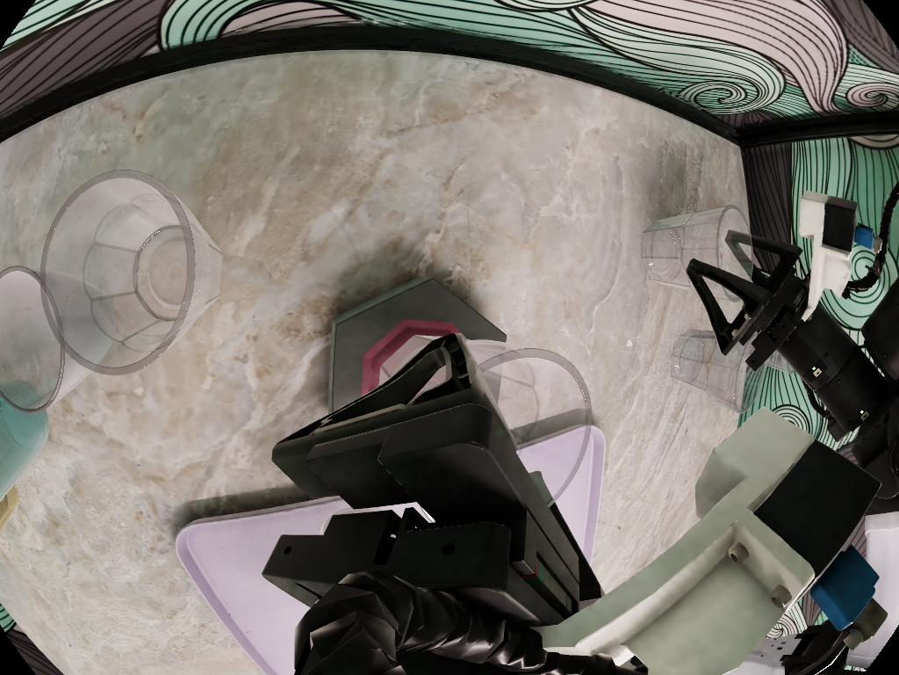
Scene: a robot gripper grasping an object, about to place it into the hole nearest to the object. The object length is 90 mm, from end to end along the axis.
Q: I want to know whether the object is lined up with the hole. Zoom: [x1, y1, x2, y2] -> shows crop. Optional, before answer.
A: [340, 260, 540, 460]
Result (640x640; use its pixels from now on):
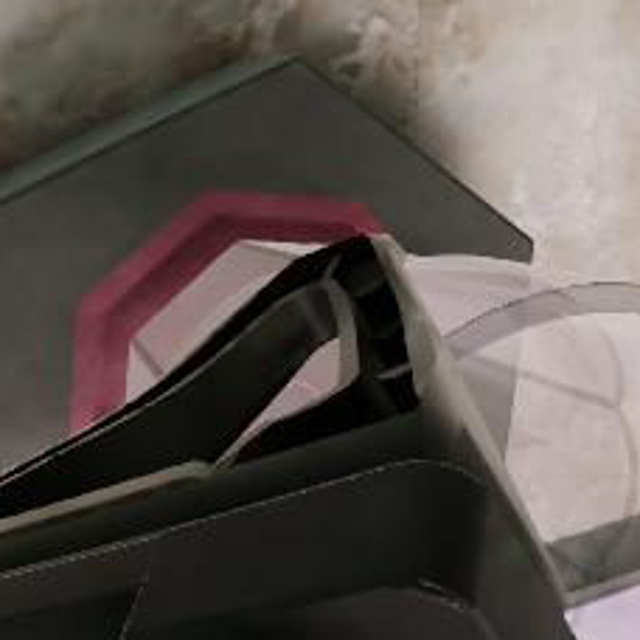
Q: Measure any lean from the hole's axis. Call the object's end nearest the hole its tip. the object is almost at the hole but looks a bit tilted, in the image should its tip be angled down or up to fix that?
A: its tip should be angled down.
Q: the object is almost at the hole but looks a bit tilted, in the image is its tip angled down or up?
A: its tip is angled up.
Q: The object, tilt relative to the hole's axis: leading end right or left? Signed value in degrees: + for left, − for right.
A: 3.9
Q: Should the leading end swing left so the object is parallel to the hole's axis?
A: No
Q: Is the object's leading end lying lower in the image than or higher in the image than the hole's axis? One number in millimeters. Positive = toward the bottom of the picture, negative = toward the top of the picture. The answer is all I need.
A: 2.1
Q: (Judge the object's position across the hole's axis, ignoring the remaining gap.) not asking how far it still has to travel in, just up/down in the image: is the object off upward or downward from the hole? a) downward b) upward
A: a
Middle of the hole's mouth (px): (266,389)
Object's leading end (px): (284,406)
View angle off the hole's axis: 23.4 degrees
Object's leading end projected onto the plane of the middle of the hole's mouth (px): (276,399)
